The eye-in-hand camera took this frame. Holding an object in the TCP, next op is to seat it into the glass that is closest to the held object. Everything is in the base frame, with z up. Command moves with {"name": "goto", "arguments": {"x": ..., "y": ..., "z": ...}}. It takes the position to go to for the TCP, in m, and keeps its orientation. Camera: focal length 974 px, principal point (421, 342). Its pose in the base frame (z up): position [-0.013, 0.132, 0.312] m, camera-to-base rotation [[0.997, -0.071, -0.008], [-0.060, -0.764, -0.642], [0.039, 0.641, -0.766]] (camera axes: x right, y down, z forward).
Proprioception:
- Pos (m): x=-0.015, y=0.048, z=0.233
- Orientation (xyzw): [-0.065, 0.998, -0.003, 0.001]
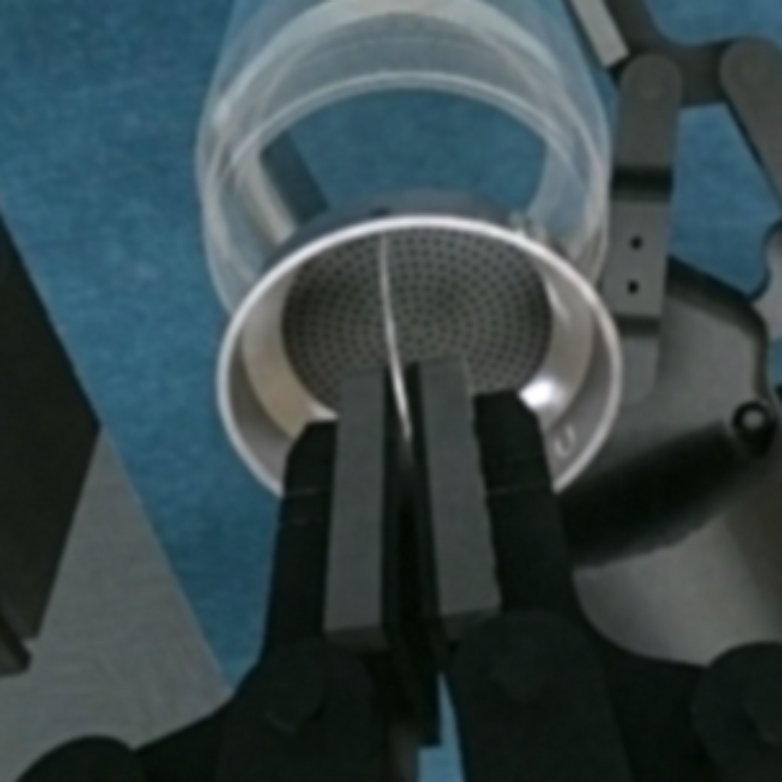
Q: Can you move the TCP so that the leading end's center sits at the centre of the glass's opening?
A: {"name": "goto", "arguments": {"x": -0.016, "y": 0.047, "z": 0.214}}

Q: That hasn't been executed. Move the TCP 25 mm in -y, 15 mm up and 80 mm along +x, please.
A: {"name": "goto", "arguments": {"x": 0.065, "y": 0.023, "z": 0.248}}
